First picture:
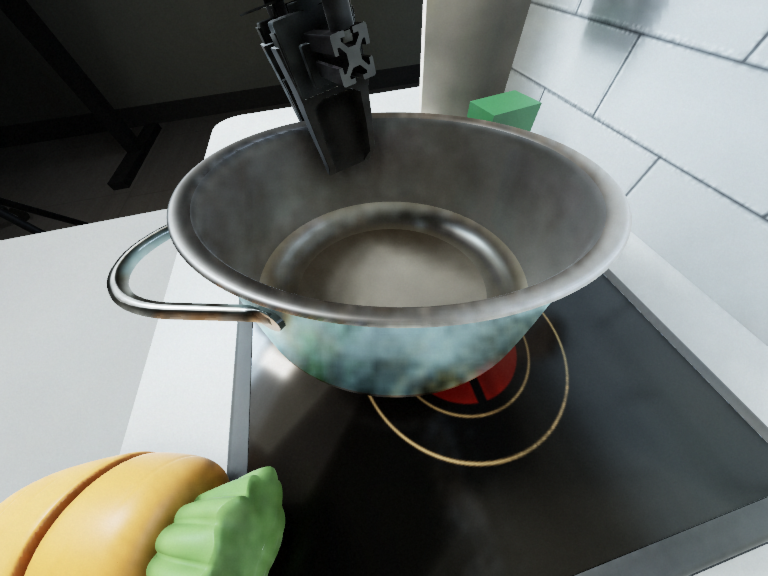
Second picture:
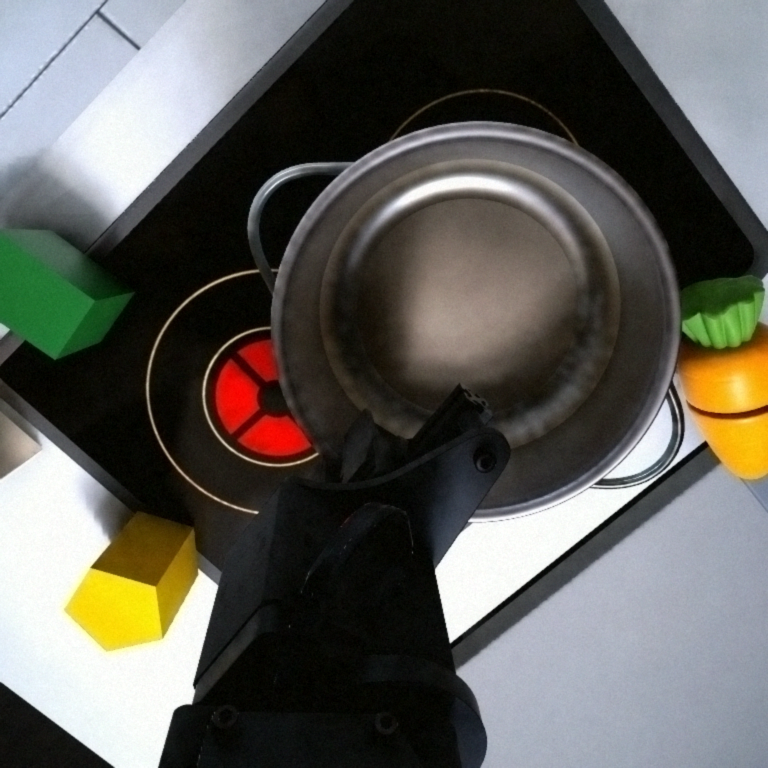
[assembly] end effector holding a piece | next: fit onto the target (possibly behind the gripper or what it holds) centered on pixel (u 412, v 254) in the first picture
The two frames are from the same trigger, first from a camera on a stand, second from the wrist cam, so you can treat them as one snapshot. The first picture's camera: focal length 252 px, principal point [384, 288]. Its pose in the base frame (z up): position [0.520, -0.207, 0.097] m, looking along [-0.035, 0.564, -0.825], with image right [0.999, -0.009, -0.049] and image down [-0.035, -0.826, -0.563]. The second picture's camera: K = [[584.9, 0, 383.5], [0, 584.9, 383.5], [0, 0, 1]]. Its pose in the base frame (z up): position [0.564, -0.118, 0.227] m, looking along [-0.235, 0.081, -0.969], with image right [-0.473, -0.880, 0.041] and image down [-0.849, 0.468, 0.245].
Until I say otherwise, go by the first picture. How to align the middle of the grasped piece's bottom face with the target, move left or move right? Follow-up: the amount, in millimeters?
right, 10.5 mm

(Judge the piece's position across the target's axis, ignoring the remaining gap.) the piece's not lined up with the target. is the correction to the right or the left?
to the right

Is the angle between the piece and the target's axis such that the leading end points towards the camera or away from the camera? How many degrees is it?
towards, 9°

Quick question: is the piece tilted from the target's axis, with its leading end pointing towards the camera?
yes

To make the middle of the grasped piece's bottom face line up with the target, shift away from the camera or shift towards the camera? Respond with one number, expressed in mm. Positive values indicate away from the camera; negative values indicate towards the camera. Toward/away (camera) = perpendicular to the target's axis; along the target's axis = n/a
30.9

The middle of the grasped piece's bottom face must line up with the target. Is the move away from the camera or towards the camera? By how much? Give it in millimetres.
away, 30.9 mm

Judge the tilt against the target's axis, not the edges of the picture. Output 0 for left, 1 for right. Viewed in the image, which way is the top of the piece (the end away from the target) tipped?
1

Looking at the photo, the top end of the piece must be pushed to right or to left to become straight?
left

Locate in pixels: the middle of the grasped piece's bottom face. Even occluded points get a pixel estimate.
[391, 281]

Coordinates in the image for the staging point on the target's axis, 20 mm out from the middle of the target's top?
[414, 228]

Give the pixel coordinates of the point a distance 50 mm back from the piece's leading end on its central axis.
[393, 170]

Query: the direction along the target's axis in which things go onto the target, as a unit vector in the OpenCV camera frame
[0.05, 0.56, 0.83]

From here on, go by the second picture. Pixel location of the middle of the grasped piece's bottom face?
[464, 312]

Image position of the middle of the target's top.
[379, 315]

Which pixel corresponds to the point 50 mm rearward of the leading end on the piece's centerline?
[467, 339]

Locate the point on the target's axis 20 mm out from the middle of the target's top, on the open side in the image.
[381, 322]

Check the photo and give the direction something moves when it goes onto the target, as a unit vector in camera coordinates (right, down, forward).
[-0.04, -0.24, 0.97]

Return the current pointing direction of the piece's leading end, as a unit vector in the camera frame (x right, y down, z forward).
[0.12, -0.28, 0.95]

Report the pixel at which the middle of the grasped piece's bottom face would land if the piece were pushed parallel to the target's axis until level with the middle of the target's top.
[458, 308]

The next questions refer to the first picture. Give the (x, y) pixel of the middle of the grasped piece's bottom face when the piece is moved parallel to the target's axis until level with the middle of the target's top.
[392, 299]
